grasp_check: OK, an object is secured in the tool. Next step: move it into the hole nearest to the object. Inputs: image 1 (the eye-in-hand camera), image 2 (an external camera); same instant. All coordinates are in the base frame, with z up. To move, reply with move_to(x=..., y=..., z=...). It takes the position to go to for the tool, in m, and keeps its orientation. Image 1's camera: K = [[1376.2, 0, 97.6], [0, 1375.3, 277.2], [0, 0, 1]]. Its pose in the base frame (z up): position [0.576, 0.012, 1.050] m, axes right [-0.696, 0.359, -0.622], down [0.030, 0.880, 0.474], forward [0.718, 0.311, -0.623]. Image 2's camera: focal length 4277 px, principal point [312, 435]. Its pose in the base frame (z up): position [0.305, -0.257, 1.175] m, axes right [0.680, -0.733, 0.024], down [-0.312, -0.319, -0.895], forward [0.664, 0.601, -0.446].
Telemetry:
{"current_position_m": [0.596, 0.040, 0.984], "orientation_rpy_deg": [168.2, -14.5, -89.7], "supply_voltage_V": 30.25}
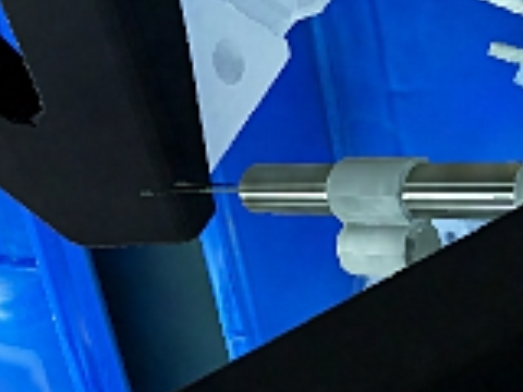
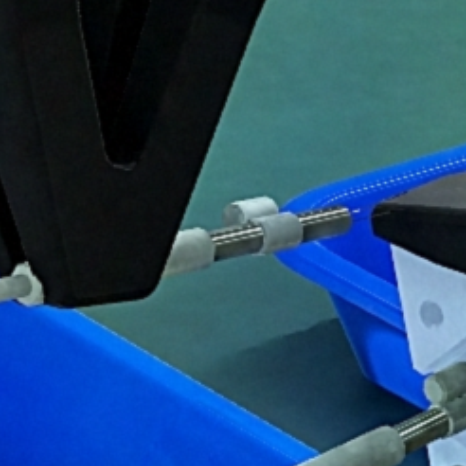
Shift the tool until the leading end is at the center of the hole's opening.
move_to(x=0.596, y=0.035, z=0.971)
